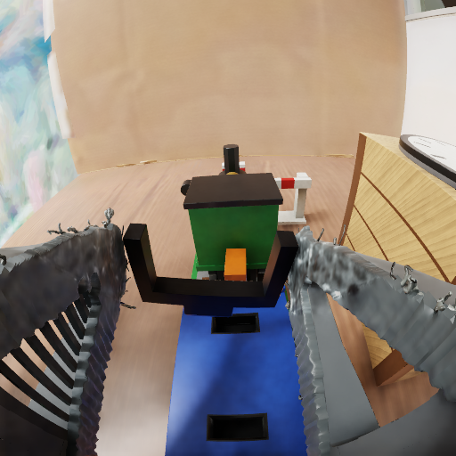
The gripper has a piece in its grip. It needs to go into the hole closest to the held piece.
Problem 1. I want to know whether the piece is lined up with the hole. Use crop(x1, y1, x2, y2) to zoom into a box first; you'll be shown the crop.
crop(100, 220, 300, 420)
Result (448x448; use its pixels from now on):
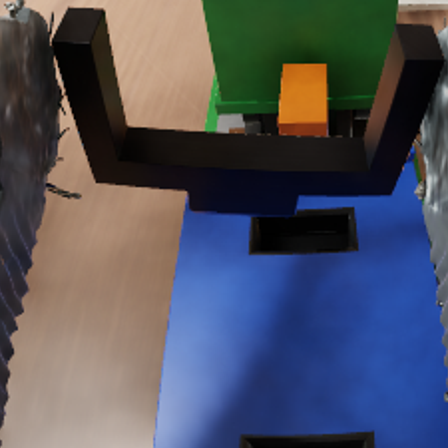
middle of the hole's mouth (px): (303, 231)
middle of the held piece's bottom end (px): (242, 202)
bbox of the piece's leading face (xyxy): [191, 184, 293, 219]
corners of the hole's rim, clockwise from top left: (255, 214), (350, 210), (353, 247), (253, 251)
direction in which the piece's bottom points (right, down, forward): [-0.08, 0.79, 0.61]
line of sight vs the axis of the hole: 31 deg
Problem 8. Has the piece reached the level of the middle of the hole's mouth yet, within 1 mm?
no
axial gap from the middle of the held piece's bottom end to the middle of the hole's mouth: 17 mm
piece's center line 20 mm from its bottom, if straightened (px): (228, 135)
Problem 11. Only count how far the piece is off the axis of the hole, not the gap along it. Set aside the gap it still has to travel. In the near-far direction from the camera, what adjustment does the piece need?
Move it farther from the camera.
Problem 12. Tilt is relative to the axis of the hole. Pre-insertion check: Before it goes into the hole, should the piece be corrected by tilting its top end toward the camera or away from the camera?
Its top end should be tilted 4° away from the camera.
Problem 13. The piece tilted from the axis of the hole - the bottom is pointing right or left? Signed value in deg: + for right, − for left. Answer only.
-8
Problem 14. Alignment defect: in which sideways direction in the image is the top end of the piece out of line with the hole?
Right
